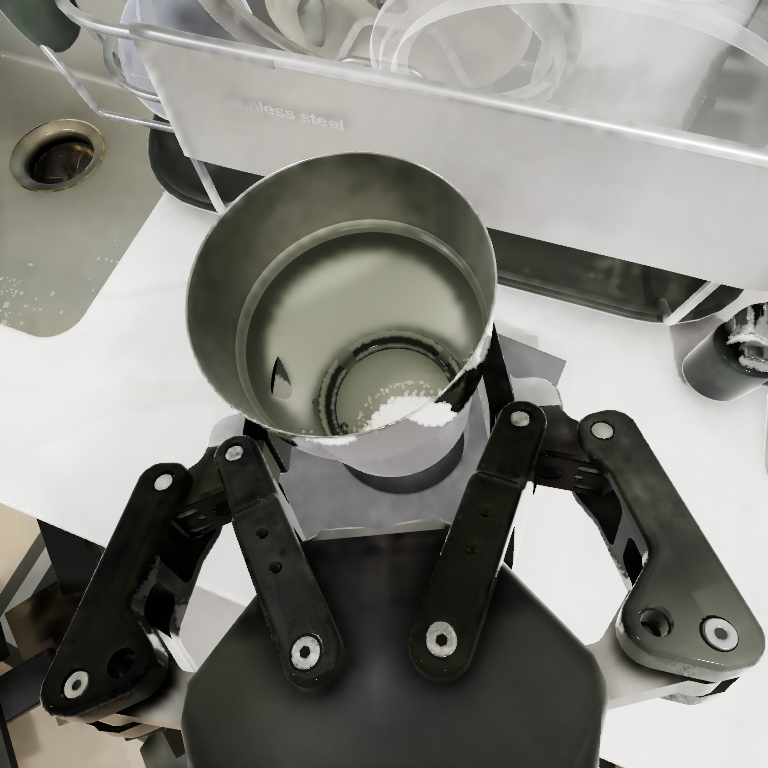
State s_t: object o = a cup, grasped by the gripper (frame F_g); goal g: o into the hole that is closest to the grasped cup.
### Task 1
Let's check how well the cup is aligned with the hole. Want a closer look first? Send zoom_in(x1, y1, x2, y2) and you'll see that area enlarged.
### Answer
zoom_in(180, 110, 630, 560)
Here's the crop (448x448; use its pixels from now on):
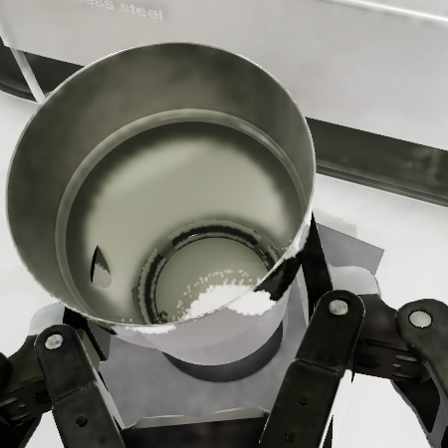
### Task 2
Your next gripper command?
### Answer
Tilt the cup's top 7° right and 4° away from the camera, pivoting on its leading end. Move the cup 2.5 mm right and 0.8 mm away from the camera. Then slide it straight in.
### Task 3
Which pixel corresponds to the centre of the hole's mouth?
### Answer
(219, 314)
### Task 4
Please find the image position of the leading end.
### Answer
(213, 292)
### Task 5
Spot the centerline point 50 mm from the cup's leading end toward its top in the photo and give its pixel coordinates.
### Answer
(191, 247)
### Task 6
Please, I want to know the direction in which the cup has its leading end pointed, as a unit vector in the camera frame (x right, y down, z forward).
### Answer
[0.15, 0.30, 0.94]
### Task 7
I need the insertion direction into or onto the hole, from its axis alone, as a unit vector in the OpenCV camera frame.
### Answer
[0.02, 0.38, 0.93]
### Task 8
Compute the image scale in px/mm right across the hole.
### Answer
2.3
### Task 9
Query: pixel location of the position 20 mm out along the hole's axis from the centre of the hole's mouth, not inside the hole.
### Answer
(219, 299)
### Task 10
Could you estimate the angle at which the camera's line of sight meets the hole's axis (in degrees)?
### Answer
18°
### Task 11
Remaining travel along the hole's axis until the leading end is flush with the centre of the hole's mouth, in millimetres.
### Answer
29.8 mm
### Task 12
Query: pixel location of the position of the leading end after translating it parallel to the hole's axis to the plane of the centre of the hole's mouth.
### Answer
(213, 316)
